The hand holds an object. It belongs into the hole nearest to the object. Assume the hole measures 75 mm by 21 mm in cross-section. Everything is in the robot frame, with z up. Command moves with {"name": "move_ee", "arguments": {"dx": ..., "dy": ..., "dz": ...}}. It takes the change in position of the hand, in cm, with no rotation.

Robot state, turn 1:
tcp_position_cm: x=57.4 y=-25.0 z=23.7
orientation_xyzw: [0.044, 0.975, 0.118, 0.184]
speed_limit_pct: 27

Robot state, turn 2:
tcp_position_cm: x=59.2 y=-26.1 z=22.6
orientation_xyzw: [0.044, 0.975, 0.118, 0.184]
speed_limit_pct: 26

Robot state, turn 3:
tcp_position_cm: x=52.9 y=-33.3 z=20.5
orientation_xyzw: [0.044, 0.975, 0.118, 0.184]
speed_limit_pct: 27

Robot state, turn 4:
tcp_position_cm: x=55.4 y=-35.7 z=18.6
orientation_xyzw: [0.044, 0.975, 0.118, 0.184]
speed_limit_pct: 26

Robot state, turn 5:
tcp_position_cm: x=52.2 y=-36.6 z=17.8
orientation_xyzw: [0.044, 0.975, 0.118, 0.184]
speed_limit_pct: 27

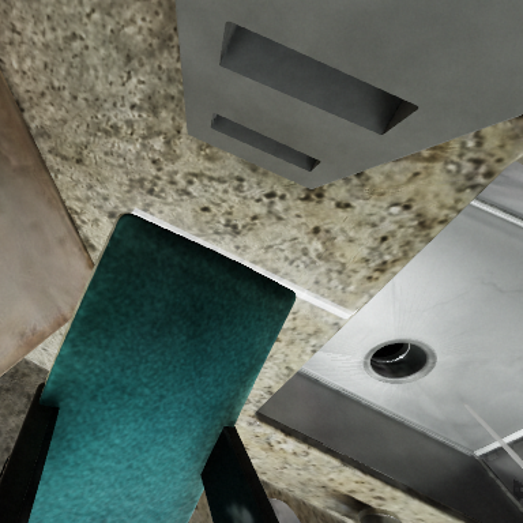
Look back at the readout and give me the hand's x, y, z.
x=52.2 y=-36.6 z=17.8
